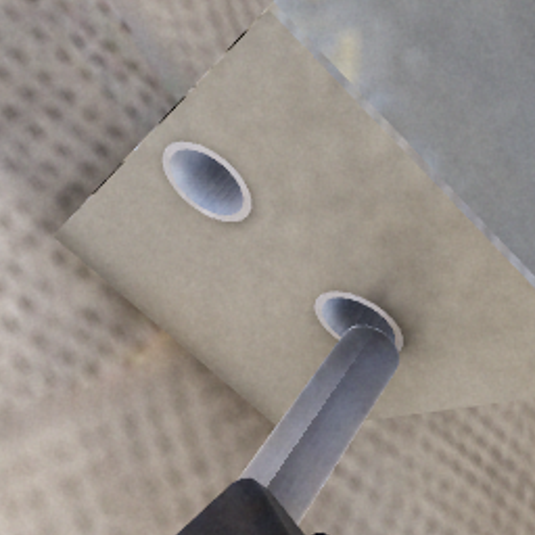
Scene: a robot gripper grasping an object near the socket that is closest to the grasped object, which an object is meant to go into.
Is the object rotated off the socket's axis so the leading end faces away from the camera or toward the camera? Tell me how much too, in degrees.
away, 5°
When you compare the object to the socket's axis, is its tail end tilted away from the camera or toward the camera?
toward
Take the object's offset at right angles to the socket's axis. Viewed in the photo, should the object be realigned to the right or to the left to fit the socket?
Left
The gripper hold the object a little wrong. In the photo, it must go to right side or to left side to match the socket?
Left side
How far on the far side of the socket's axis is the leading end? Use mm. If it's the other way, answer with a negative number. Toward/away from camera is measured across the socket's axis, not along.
0.3
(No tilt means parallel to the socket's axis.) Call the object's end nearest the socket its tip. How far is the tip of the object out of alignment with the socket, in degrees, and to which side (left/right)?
5 degrees, right
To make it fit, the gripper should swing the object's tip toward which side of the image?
Left
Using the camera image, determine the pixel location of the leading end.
(375, 342)
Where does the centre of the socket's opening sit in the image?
(357, 324)
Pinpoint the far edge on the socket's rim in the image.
(348, 342)
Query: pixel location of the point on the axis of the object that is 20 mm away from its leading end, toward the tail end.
(302, 450)
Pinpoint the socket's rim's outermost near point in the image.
(367, 305)
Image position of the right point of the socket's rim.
(393, 344)
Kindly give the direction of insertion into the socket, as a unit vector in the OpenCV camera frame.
[0.46, -0.70, 0.54]
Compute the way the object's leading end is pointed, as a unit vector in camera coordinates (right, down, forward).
[0.52, -0.61, 0.60]
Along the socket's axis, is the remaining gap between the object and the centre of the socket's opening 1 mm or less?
yes
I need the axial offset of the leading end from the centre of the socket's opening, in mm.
1.0 mm
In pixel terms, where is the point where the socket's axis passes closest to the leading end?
(355, 329)
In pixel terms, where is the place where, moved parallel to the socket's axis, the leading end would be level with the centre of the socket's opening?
(378, 337)
